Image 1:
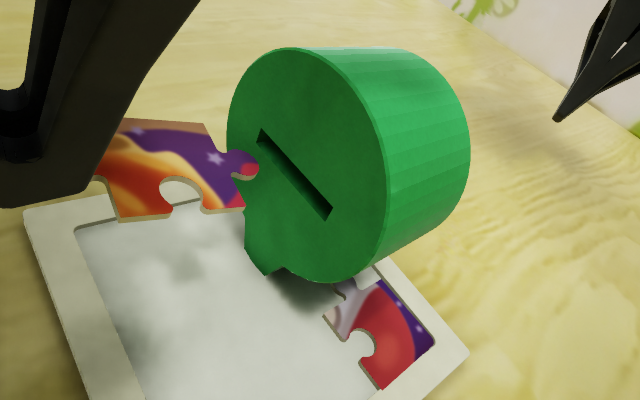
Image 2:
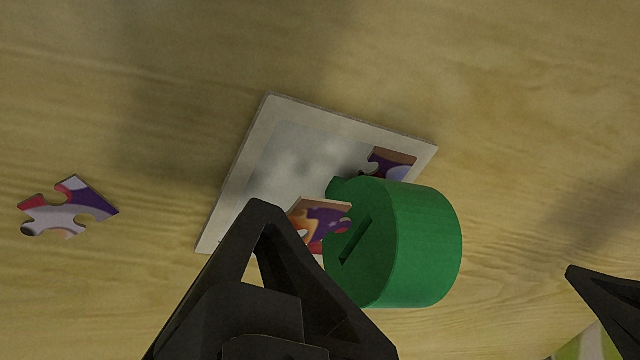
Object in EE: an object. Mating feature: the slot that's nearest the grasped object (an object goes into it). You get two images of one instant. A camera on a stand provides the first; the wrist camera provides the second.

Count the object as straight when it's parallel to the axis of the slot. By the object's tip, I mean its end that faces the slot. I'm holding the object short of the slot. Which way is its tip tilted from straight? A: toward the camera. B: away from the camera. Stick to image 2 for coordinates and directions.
B
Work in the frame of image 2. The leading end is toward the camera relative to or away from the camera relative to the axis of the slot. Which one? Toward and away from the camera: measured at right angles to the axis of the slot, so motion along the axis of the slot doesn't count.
toward
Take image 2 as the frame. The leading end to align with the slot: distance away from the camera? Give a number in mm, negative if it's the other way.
4.0
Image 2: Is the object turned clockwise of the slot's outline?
Yes.
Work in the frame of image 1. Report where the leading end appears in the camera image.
(256, 164)
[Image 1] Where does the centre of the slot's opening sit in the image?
(291, 172)
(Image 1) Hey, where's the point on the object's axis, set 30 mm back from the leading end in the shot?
(146, 165)
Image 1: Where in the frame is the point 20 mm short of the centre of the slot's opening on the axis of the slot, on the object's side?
(231, 190)
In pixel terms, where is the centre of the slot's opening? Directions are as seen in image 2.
(354, 240)
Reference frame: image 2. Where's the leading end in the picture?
(349, 226)
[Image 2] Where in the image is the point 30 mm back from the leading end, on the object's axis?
(300, 221)
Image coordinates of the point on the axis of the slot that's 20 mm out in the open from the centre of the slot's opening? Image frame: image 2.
(320, 237)
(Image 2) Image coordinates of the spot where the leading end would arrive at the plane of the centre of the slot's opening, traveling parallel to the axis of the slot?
(360, 227)
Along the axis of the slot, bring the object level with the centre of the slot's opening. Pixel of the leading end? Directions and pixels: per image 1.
(274, 160)
